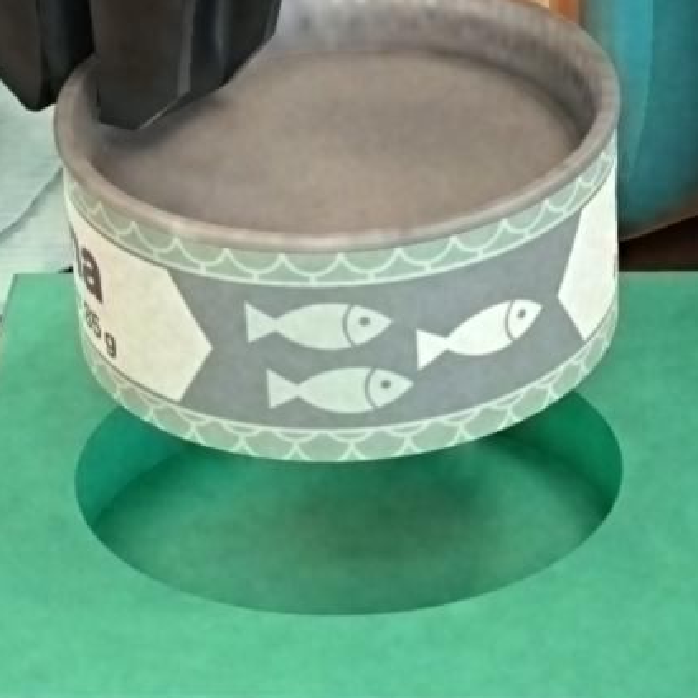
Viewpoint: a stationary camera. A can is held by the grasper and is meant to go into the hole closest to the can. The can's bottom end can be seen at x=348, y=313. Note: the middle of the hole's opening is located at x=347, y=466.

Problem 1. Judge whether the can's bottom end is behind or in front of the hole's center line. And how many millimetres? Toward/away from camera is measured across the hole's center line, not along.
6 mm behind
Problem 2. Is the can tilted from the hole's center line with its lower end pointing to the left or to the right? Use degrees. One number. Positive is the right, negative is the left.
1
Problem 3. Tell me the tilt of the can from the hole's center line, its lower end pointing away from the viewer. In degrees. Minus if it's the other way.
4
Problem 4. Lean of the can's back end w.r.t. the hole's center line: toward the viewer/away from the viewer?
Toward
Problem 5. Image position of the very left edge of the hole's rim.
x=73, y=475
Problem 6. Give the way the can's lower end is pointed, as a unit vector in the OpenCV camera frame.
[0.06, 0.85, 0.53]
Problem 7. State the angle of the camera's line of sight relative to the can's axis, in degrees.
58
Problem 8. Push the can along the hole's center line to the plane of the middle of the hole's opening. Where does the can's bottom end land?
x=352, y=440
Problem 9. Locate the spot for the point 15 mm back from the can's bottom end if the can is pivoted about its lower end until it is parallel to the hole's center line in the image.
x=344, y=202
